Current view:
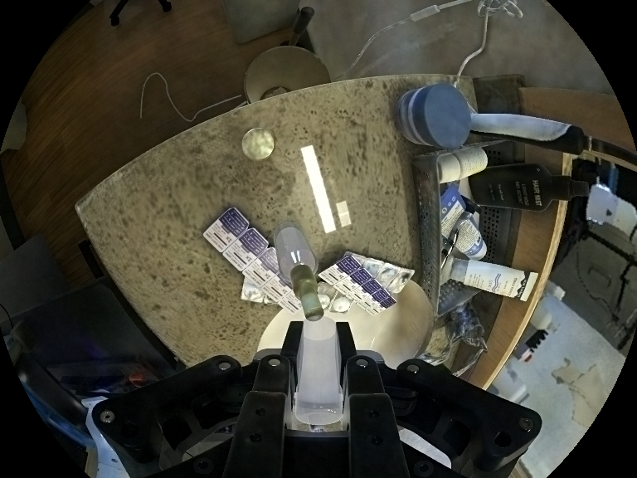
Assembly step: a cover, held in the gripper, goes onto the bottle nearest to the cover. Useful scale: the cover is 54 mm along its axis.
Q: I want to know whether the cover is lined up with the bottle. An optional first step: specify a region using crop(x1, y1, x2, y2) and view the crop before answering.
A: crop(270, 310, 390, 430)
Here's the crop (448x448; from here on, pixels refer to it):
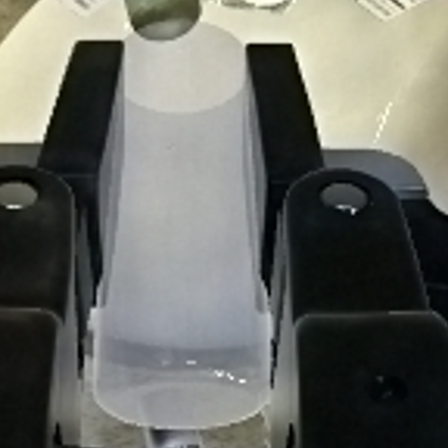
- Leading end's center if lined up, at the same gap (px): [187, 75]
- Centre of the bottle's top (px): [167, 19]
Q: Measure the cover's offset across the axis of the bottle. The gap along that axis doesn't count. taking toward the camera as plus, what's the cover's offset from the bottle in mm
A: +2.0 mm
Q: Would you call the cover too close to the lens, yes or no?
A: Yes
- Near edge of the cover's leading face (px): [164, 19]
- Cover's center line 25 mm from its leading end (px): [180, 202]
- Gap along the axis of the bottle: 13.3 mm
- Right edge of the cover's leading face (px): [249, 57]
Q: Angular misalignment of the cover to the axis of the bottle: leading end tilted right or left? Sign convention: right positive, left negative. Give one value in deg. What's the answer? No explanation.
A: 13.0
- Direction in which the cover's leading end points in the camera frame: [0.00, -0.40, 0.91]
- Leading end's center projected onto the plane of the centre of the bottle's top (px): [160, 12]
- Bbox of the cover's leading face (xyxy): [109, 19, 250, 113]
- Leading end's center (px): [180, 69]
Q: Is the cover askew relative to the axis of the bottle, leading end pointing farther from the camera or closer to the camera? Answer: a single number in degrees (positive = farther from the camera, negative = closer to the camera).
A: 3.1
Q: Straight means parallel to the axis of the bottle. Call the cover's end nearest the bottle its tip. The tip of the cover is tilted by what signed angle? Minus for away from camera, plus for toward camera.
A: -3.1°
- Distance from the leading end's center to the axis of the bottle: 2.1 mm
